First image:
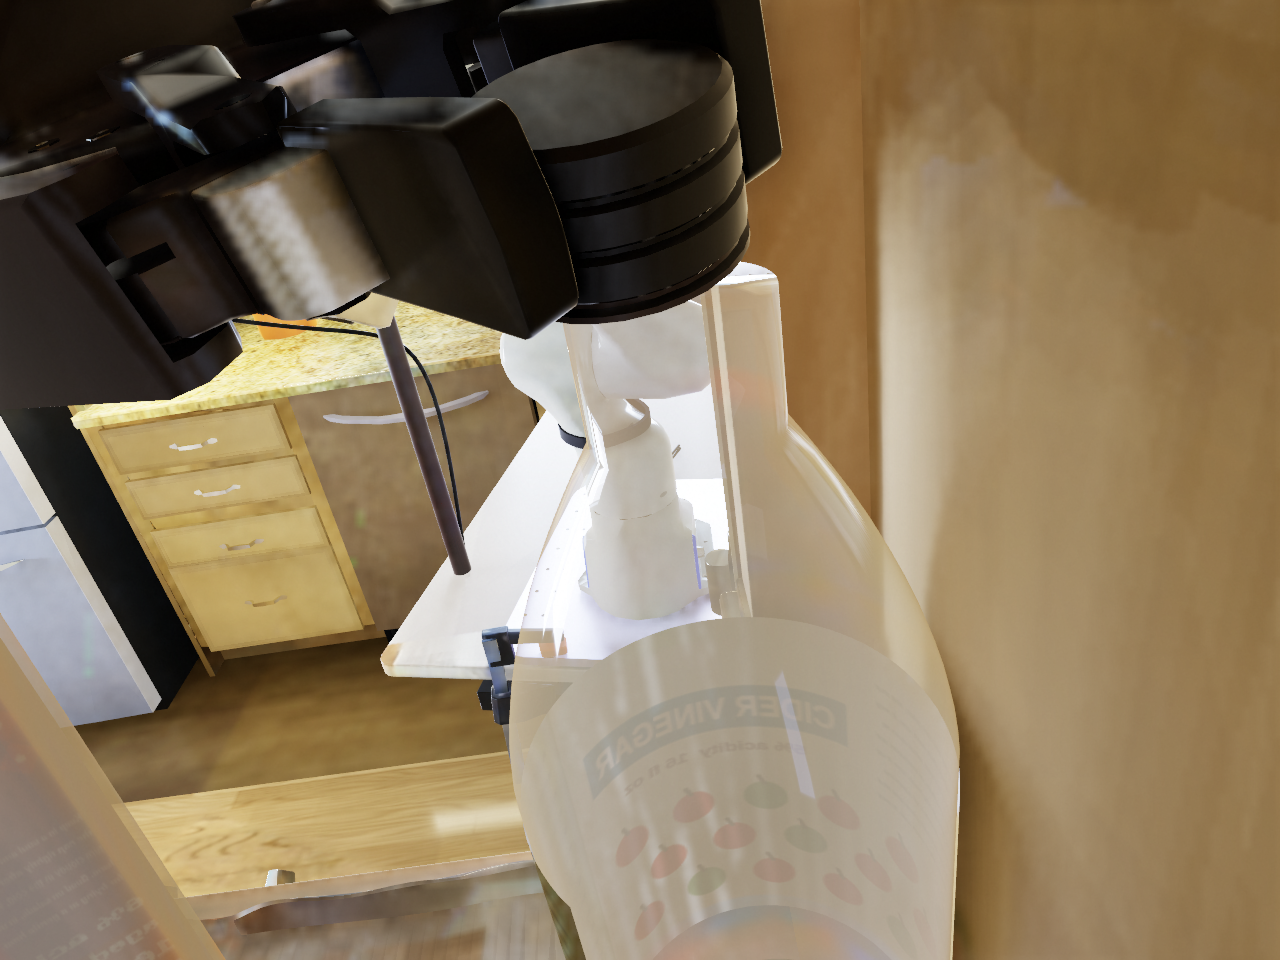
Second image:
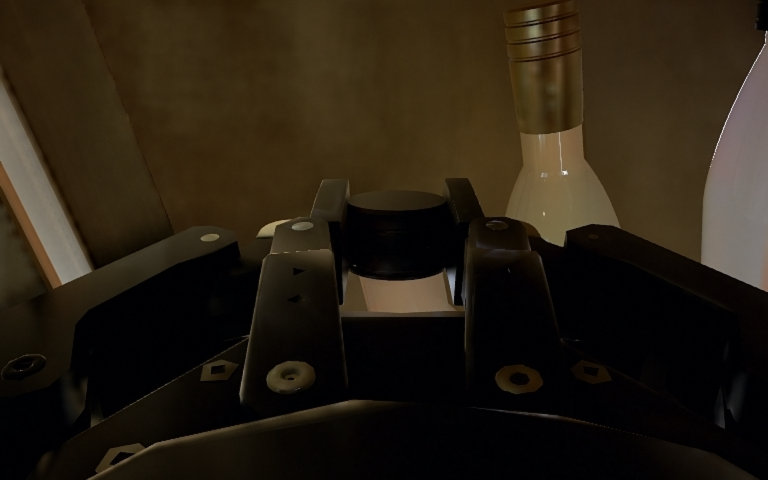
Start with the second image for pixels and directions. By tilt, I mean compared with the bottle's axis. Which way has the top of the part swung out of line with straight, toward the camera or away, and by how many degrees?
Away from the camera, 7°
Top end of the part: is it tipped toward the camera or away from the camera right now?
away
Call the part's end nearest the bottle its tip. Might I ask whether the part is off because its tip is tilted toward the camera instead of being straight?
Yes
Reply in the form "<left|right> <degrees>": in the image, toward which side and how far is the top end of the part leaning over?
right 12
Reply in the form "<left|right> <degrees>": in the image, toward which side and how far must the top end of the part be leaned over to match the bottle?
left 12
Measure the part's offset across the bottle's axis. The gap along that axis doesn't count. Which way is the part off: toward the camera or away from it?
Toward the camera, 6.7 mm.
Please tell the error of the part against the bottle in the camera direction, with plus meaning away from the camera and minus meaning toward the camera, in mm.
-6.7 mm
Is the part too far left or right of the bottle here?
left
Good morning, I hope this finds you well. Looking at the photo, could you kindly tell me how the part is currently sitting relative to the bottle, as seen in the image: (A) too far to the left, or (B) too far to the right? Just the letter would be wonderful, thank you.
A
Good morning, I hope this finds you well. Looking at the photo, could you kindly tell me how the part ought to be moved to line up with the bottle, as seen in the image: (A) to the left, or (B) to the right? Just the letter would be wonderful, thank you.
B
